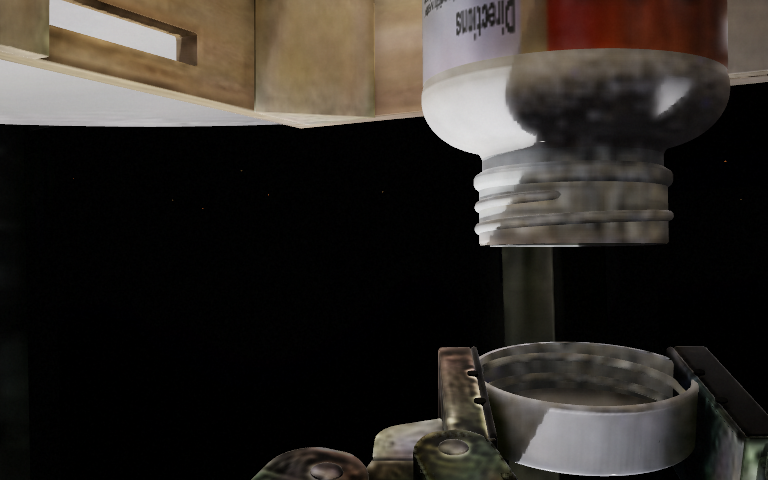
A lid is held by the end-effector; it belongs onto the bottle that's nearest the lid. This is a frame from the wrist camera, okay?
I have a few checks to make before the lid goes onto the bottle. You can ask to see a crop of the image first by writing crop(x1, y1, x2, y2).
crop(348, 60, 768, 480)
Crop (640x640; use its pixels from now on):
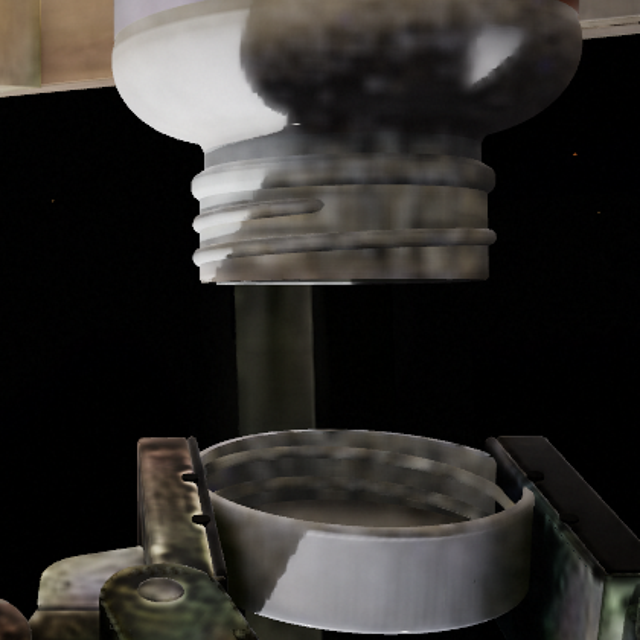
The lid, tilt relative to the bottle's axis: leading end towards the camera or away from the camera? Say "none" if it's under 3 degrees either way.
towards
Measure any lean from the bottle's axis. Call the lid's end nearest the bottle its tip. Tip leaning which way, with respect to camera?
Toward the camera.
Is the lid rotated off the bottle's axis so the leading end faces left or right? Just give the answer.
right
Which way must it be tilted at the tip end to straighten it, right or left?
left
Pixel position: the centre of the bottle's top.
(341, 281)
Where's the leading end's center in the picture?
(355, 473)
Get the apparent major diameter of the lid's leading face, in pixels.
351 px
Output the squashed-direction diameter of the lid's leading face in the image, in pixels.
100 px
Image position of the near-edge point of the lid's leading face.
(356, 529)
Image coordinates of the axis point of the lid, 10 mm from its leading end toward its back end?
(353, 554)
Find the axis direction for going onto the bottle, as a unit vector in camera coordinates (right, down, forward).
[-0.01, -1.00, 0.03]
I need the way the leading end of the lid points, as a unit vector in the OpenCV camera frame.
[-0.01, -0.99, -0.15]
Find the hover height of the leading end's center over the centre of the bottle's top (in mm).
22.7 mm
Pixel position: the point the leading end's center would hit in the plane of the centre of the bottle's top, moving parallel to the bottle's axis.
(353, 280)
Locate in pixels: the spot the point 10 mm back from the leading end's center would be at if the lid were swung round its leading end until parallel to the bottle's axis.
(356, 558)
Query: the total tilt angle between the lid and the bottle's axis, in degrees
10 degrees
